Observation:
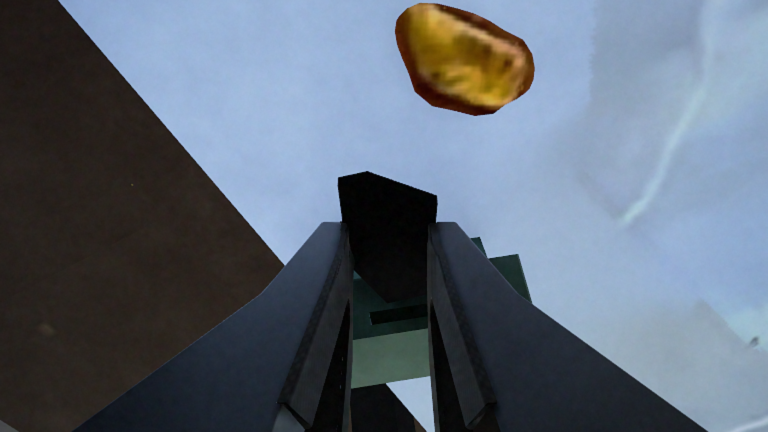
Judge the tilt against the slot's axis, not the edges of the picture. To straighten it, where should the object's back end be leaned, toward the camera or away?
It should be leaned toward the camera.
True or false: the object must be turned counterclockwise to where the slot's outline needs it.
True
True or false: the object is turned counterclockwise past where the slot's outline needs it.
False
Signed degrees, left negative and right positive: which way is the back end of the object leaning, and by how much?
-4°
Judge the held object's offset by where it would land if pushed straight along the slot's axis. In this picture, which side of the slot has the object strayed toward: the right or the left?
It has strayed toward the left.
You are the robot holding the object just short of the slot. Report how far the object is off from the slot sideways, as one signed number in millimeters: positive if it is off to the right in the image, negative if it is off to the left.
-1.9 mm
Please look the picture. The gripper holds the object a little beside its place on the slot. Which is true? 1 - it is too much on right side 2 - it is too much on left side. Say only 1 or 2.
2
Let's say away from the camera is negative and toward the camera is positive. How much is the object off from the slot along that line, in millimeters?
-2.0 mm
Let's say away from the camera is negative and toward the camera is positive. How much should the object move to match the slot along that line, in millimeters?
+2.0 mm
